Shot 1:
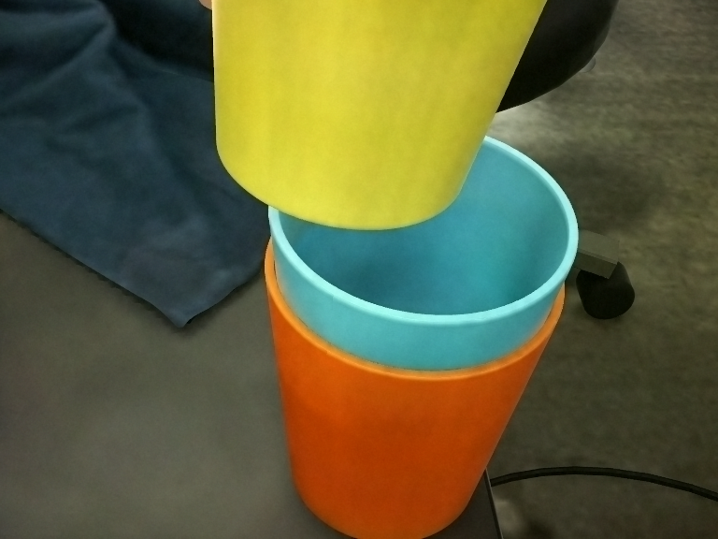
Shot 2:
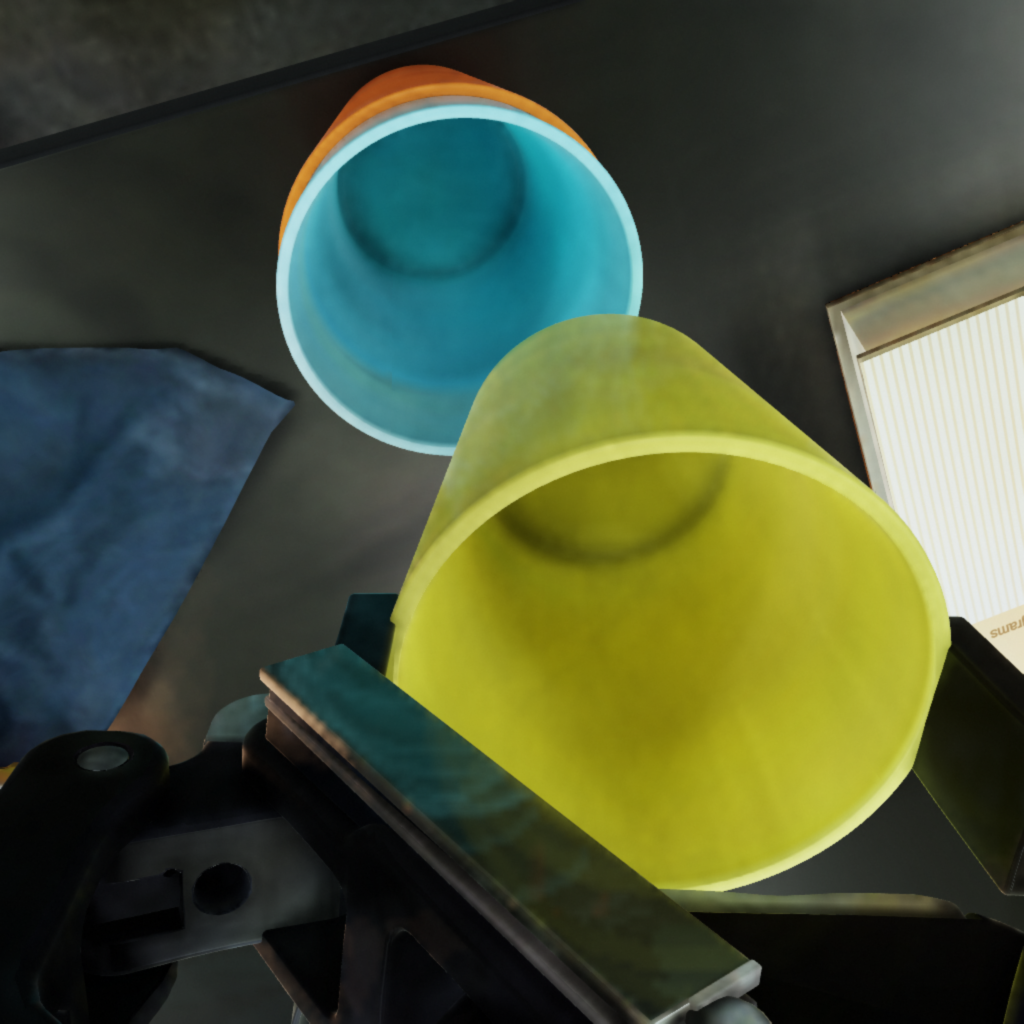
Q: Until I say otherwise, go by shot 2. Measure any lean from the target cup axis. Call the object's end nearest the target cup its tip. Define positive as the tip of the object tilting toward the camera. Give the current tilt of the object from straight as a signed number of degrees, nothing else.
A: -6.2

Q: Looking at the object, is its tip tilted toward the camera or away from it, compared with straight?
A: away

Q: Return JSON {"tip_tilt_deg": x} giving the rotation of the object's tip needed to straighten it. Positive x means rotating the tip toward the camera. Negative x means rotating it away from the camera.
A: {"tip_tilt_deg": 6.2}

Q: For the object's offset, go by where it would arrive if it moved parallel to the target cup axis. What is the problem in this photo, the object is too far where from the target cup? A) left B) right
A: B

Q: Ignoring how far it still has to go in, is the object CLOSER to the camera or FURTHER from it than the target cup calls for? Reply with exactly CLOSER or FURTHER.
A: FURTHER

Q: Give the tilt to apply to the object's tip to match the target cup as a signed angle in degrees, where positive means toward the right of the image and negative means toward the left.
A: -4.6°

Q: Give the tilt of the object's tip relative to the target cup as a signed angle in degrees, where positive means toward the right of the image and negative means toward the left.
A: +4.6°
